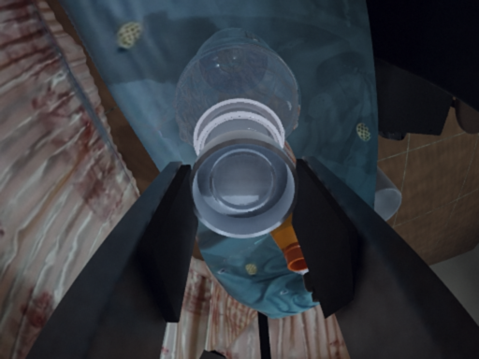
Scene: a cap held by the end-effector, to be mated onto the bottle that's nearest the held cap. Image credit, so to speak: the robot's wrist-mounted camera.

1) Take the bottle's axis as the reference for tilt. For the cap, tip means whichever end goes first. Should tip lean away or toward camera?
toward
